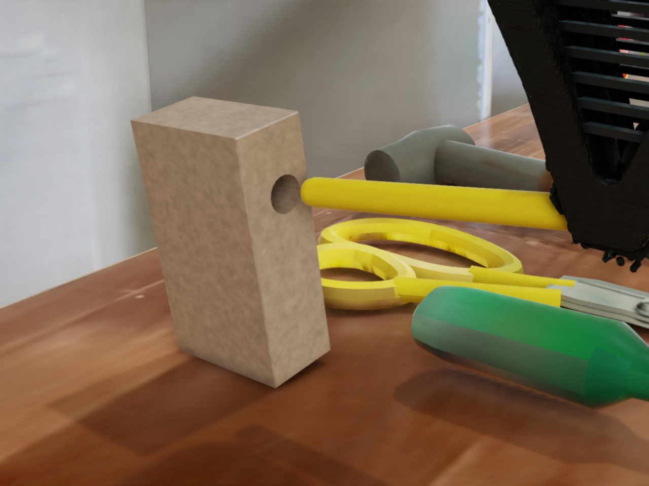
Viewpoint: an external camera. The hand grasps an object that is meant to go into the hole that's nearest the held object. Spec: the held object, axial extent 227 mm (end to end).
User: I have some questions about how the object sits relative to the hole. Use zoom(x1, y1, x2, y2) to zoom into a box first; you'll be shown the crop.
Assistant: zoom(240, 140, 370, 270)
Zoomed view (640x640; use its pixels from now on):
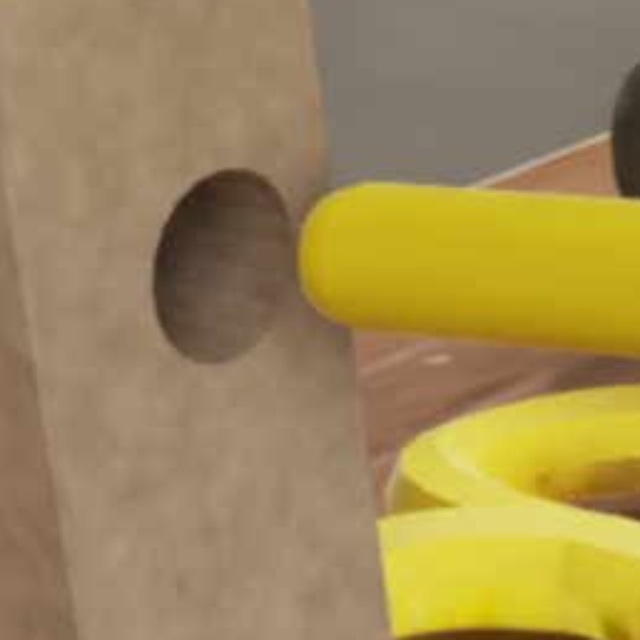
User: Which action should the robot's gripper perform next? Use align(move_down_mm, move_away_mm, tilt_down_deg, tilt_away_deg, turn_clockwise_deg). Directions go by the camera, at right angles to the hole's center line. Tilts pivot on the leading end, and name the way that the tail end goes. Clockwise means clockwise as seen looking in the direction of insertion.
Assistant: align(1.9, 0.9, 5, 1, 0)
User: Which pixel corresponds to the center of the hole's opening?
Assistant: [224, 267]
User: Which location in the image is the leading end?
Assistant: [328, 253]
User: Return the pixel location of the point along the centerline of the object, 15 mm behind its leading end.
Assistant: [544, 272]
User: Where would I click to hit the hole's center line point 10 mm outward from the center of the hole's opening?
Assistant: [359, 296]
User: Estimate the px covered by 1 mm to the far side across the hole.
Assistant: 12.3
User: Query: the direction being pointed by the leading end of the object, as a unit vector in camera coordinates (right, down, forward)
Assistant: [-0.76, -0.10, 0.65]
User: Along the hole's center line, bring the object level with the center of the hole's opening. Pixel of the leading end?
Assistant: [220, 230]
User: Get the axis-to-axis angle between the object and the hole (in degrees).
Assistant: 5°
